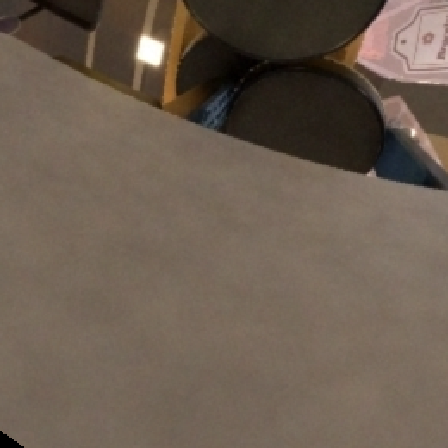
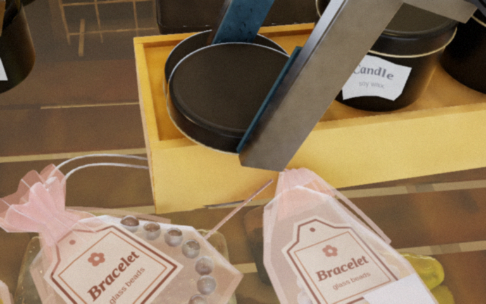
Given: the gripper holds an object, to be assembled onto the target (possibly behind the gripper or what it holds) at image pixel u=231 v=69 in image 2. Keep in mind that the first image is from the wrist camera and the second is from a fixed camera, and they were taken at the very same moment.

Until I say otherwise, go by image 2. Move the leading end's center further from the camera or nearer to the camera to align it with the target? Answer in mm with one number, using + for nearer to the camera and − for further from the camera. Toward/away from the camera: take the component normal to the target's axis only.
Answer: -26
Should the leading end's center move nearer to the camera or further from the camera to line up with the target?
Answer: further
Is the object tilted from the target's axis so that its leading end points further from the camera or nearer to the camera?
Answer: nearer
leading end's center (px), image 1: (306,124)
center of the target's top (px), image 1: (246,100)
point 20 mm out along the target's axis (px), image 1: (238,128)
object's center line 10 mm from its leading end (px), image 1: (303,138)
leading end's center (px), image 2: (241,102)
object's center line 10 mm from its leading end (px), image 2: (242,85)
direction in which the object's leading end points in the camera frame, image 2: [-0.07, 0.69, 0.72]
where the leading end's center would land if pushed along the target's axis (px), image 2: (240,108)
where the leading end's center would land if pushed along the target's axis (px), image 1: (306,119)
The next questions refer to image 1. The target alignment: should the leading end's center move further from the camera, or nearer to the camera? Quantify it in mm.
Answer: nearer, 4 mm
